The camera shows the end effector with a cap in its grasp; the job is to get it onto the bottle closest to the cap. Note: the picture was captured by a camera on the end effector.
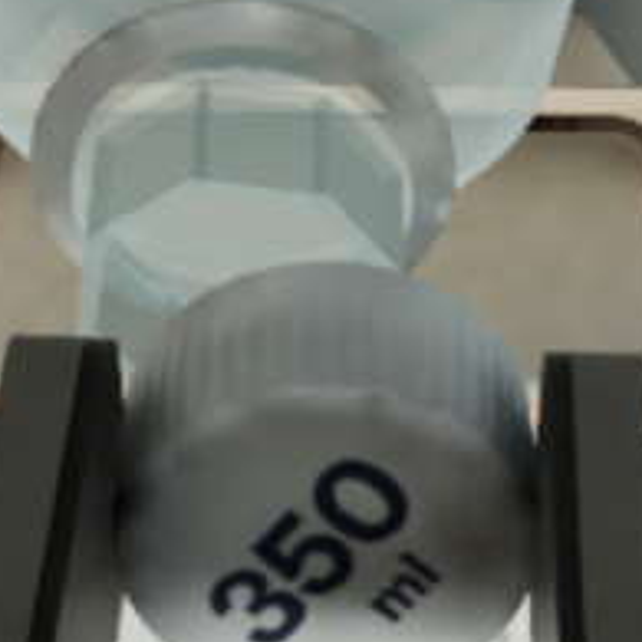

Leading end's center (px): [327, 425]
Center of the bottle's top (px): [238, 306]
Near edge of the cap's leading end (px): [333, 258]
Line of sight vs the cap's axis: 39 degrees
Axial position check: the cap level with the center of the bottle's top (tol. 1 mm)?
No
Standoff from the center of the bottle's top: 5.4 mm
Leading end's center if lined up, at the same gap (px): [236, 358]
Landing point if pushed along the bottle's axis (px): [327, 373]
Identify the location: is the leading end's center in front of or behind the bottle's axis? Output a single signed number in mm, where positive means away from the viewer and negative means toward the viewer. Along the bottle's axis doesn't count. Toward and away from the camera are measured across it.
+6.7
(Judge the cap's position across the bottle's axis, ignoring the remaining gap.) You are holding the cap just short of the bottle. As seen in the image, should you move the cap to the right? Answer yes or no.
No
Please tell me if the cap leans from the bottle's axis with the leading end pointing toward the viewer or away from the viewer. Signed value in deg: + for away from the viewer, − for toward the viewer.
+7
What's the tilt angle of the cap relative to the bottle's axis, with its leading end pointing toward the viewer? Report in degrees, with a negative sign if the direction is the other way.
-7
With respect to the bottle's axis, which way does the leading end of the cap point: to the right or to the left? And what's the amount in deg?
0 degrees
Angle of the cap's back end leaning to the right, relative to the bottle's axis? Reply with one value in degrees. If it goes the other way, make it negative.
0
